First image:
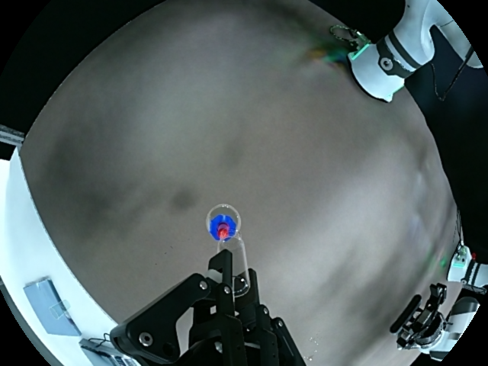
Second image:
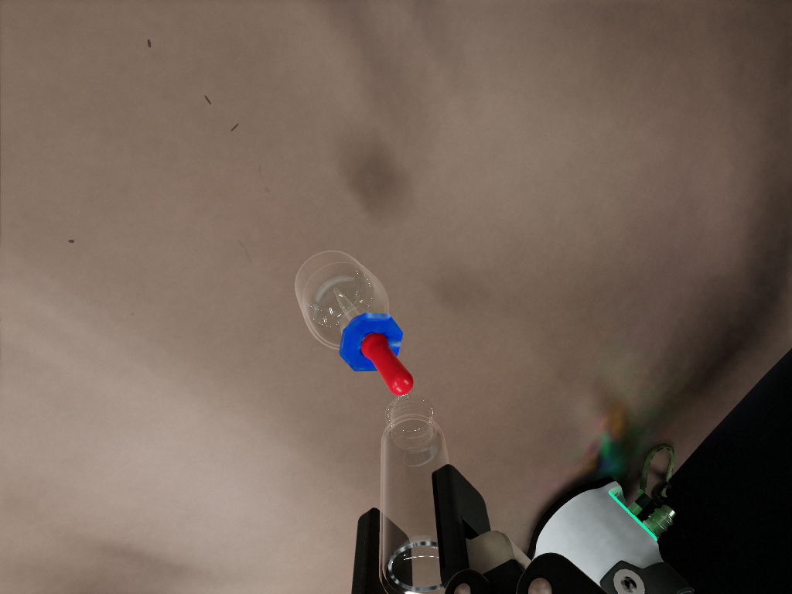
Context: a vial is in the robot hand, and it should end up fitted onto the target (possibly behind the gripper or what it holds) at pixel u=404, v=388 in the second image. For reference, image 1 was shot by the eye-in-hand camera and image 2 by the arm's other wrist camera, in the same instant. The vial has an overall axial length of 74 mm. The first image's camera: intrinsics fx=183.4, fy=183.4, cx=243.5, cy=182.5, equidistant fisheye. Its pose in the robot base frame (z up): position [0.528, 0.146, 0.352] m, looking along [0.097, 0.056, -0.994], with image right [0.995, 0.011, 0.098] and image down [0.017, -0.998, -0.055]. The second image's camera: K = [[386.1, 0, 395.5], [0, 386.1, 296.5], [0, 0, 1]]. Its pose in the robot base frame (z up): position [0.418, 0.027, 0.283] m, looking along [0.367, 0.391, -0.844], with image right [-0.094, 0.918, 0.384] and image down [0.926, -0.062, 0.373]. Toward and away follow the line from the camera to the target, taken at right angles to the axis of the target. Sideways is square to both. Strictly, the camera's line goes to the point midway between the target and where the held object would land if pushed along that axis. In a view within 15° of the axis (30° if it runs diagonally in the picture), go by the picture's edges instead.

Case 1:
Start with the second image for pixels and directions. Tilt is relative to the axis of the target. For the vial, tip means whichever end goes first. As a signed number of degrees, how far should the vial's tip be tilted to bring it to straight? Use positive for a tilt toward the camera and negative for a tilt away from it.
+12°

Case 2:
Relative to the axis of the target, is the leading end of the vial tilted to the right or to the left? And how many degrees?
18° right

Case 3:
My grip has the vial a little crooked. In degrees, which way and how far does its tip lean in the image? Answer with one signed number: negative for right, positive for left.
-18°

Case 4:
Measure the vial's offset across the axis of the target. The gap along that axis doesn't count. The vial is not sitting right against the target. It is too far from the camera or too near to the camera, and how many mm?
Too far from the camera, by 7.6 mm.

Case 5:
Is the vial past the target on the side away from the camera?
Yes

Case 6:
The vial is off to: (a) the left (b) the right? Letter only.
a

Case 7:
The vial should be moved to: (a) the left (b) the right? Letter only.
b
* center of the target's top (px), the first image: (222, 234)
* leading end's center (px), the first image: (230, 235)
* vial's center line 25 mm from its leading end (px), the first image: (231, 249)
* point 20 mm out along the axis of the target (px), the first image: (222, 238)
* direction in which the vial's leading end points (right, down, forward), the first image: [-0.08, -0.31, 0.95]
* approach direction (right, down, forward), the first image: [-0.10, 0.05, 0.99]
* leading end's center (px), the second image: (410, 413)
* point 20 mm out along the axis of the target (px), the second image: (423, 415)
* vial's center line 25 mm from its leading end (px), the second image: (413, 453)
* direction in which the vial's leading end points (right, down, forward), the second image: [-0.02, -0.37, 0.93]
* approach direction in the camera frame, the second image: [-0.38, -0.37, 0.84]
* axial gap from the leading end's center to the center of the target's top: 7.3 mm
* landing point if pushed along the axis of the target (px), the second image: (404, 403)
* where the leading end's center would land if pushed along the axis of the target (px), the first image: (230, 234)
